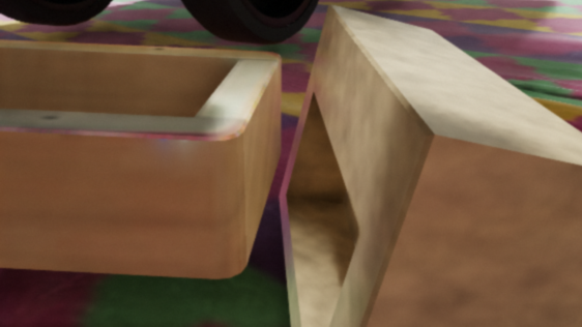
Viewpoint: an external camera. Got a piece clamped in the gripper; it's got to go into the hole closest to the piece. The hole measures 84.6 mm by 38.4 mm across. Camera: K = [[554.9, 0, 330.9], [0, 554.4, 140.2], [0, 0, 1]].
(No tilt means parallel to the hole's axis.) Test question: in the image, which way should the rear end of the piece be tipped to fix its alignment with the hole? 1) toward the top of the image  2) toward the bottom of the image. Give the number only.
1

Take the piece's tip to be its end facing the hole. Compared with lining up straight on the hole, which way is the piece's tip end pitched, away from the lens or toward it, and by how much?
Toward the lens, 14°

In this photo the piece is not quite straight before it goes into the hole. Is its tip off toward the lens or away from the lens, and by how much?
Toward the lens, 14°

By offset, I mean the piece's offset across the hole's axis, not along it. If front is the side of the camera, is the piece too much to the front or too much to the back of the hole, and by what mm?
Too much to the back, 18.4 mm.

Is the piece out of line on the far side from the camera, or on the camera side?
On the far side from the camera, 18.4 mm.

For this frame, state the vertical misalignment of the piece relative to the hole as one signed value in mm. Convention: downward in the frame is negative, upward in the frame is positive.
+14.9 mm

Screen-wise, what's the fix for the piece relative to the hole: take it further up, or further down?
Take it further down on the screen.

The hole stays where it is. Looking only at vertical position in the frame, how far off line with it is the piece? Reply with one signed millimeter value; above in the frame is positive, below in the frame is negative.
+14.9 mm
